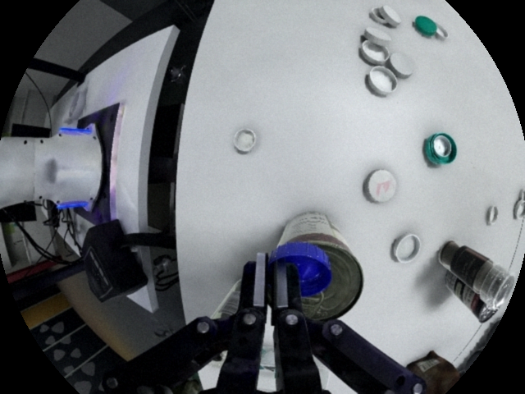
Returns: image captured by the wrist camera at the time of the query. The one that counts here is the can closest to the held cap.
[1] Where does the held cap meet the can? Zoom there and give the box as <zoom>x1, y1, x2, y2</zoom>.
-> <zoom>150, 120, 410, 380</zoom>
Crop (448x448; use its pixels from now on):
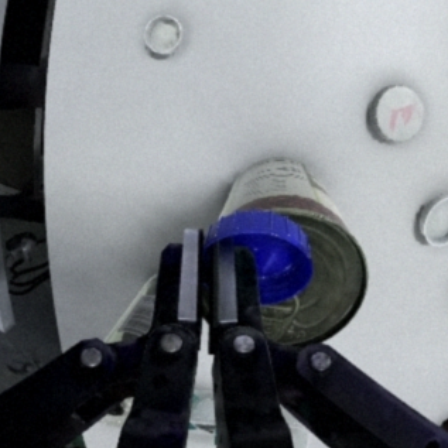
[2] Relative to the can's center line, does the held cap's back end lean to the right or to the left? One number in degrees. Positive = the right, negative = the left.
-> -1
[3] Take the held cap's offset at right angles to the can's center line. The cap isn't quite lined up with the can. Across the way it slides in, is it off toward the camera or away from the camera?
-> toward
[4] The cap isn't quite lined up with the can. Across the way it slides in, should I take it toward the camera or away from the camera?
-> away
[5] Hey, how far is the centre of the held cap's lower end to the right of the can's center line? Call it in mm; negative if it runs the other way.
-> -10
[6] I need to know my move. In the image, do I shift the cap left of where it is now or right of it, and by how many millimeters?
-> Right of it, 10 mm
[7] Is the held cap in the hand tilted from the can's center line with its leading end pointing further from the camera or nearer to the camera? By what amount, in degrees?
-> 19 degrees nearer
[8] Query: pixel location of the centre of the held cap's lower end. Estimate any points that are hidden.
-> (255, 249)
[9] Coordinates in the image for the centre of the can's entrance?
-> (280, 292)
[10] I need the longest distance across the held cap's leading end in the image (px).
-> 106
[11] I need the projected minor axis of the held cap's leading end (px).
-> 73
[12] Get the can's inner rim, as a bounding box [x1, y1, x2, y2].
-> [194, 212, 366, 351]
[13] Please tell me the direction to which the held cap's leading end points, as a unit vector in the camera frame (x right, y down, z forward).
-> [0.22, -0.43, 0.87]
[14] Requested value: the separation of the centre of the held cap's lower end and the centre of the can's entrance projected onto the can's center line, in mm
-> 8
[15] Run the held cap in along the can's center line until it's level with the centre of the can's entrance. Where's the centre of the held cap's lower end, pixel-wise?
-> (257, 239)
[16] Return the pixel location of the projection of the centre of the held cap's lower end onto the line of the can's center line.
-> (280, 304)
